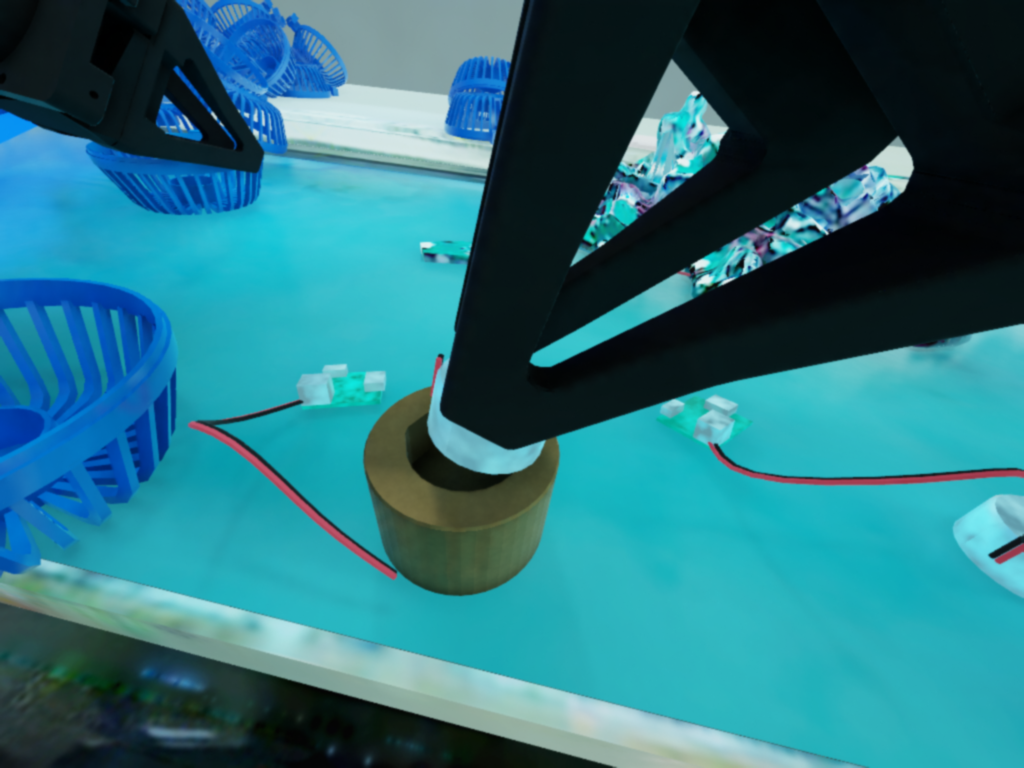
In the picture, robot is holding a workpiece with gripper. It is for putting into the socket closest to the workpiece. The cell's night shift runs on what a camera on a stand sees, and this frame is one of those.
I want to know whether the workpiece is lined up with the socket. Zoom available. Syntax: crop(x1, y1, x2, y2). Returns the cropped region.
crop(310, 270, 620, 580)
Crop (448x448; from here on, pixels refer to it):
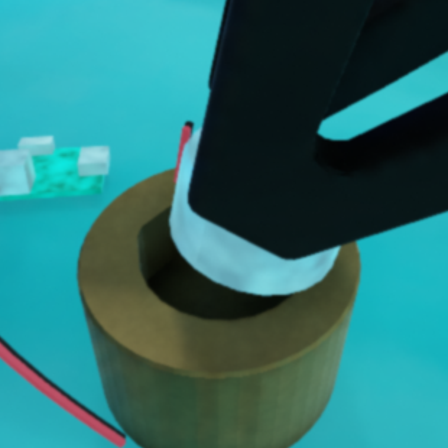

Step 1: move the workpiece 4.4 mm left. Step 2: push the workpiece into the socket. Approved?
Not yet. Tilt the workpiece's rear end 10.6 degrees left and 4.2 degrees to the near side, pivoting on its leading end. Then make that move, and push it straight in.

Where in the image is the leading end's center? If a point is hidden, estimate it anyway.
(254, 229)

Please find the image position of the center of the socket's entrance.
(223, 247)

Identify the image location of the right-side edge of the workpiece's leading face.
(335, 243)

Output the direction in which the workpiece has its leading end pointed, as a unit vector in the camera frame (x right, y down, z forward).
[-0.26, 0.80, 0.55]

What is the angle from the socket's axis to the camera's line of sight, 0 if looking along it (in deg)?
42.3

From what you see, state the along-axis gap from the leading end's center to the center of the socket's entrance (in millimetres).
3.4

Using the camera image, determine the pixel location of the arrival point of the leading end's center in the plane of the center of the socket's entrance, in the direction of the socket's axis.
(254, 246)
